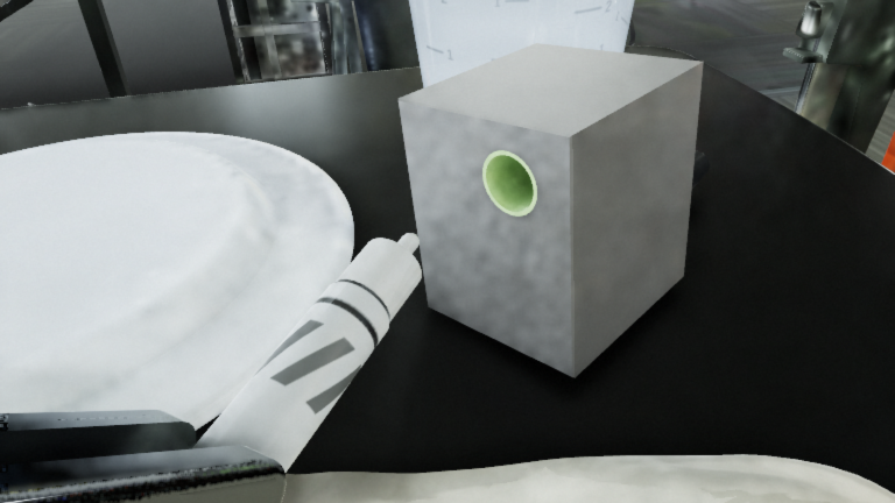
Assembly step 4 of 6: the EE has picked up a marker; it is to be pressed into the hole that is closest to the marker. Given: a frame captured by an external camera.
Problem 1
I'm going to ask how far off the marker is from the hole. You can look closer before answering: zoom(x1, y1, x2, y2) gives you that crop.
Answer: zoom(170, 3, 670, 503)
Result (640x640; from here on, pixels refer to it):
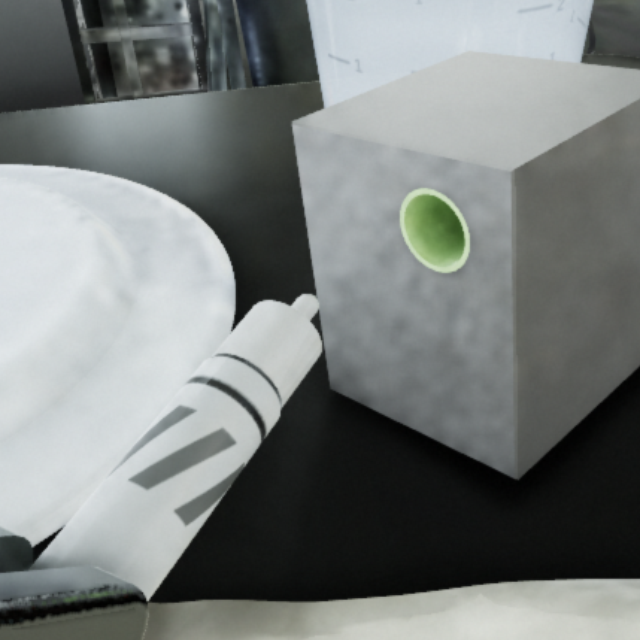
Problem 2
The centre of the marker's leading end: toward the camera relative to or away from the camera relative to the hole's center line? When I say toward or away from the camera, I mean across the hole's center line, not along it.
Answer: Toward
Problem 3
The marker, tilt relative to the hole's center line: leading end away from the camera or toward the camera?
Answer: Away
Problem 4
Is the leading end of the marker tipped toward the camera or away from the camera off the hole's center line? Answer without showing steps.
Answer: Away
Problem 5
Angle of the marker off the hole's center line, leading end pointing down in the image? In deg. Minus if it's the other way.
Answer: -17
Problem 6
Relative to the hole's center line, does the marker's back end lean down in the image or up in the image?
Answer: Down
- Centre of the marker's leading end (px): (313, 297)
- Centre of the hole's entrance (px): (433, 231)
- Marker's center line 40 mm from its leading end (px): (135, 526)
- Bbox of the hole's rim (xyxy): [404, 194, 465, 267]
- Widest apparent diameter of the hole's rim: 78 px
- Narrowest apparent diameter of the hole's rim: 54 px
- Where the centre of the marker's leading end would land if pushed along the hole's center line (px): (438, 225)
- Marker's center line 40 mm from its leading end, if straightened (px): (55, 447)
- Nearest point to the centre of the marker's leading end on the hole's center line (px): (308, 303)
